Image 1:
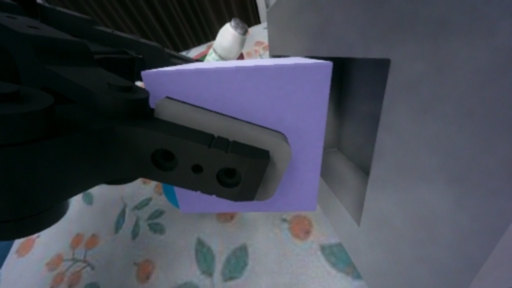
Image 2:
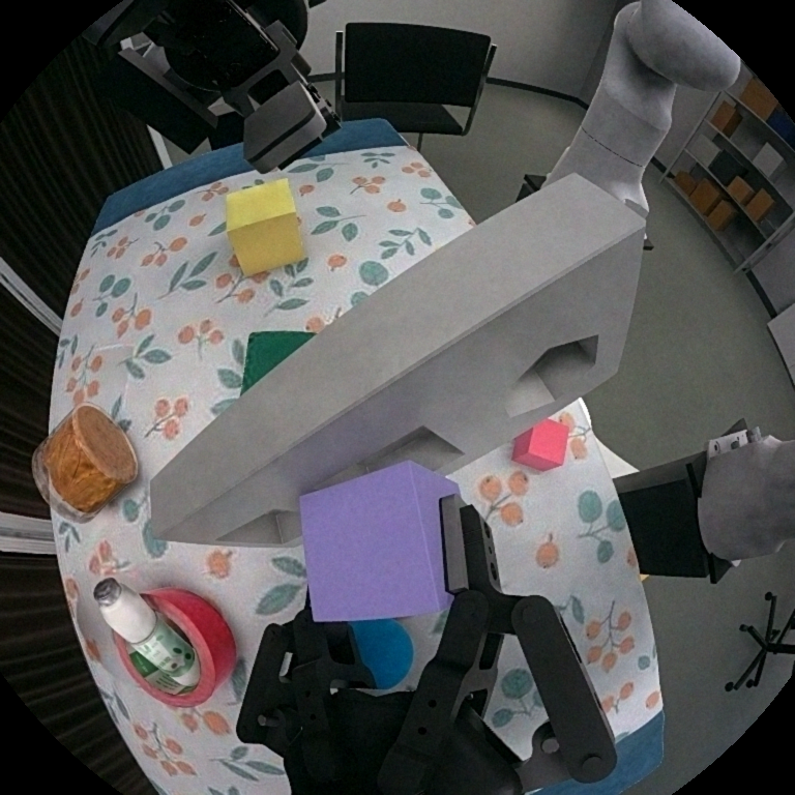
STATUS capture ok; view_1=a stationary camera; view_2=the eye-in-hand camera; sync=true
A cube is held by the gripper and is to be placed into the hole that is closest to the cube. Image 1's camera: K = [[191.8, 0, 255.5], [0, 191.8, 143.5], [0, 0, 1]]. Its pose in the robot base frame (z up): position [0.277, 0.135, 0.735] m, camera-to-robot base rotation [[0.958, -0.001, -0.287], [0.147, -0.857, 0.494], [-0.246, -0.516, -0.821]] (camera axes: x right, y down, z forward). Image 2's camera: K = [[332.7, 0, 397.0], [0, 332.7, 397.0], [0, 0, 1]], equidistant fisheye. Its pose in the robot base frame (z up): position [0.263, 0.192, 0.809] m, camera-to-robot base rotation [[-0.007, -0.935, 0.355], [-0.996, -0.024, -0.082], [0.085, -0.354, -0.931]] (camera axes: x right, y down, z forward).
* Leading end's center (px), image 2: (383, 490)
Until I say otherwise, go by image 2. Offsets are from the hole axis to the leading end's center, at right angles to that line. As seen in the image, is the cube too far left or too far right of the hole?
Too far left
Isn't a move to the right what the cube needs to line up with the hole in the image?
Yes
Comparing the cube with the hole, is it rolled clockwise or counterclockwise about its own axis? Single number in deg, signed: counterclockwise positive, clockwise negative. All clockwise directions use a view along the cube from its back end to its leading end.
0
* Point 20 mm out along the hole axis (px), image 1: (277, 135)
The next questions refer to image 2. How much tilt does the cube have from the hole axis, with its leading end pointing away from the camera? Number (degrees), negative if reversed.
-1
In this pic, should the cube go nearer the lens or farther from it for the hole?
Nearer
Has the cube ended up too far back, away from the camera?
Yes
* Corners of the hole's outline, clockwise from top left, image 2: (310, 488), (422, 425), (465, 453), (377, 500)
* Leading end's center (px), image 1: (306, 123)
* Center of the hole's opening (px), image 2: (395, 471)
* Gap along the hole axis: 5.5 mm
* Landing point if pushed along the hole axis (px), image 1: (318, 121)
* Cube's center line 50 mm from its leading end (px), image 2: (405, 608)
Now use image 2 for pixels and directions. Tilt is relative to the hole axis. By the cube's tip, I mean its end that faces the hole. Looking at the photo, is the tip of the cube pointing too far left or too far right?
It's pointing too far right.
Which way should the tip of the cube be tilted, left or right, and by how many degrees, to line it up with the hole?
Left, 10 degrees
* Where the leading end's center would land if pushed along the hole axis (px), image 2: (379, 479)
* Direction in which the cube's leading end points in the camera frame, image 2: [-0.17, -0.84, 0.51]
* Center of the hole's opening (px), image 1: (327, 128)
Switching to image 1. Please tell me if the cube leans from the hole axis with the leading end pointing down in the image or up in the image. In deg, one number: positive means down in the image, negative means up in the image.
6
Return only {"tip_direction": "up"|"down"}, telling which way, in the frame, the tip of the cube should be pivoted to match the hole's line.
{"tip_direction": "up"}
